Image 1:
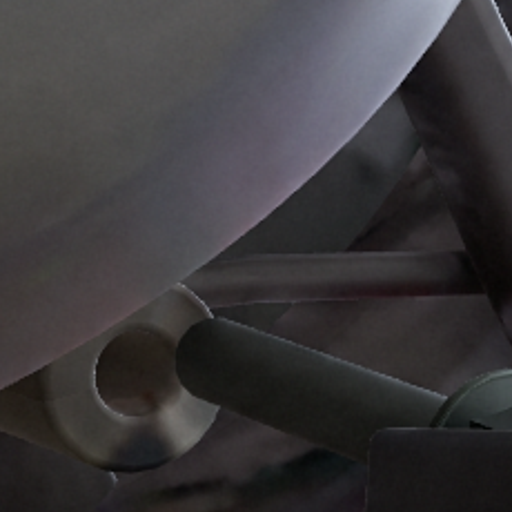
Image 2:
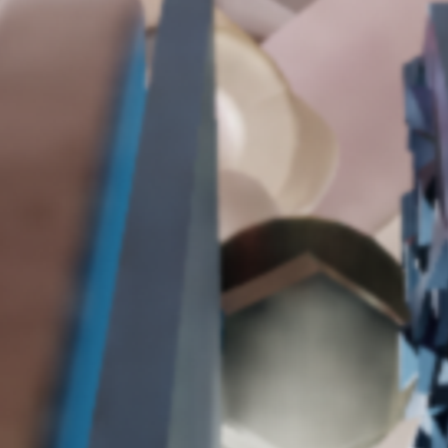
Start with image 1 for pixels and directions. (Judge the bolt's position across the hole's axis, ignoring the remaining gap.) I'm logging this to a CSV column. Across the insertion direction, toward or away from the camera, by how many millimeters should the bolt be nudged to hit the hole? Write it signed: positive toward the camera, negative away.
-1
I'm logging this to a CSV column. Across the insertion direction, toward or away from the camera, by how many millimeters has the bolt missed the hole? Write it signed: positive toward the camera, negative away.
1
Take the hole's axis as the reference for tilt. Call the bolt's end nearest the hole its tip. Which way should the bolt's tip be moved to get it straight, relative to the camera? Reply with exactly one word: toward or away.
away
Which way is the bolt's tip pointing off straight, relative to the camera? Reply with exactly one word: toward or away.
toward
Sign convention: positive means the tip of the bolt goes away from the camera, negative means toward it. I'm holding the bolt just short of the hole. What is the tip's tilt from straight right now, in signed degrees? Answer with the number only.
-3
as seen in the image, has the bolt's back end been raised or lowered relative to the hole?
it's been lowered.
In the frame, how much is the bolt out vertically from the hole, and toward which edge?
3 mm, toward the top edge
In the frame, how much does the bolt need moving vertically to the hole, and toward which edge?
3 mm, toward the bottom edge
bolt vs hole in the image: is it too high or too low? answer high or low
high
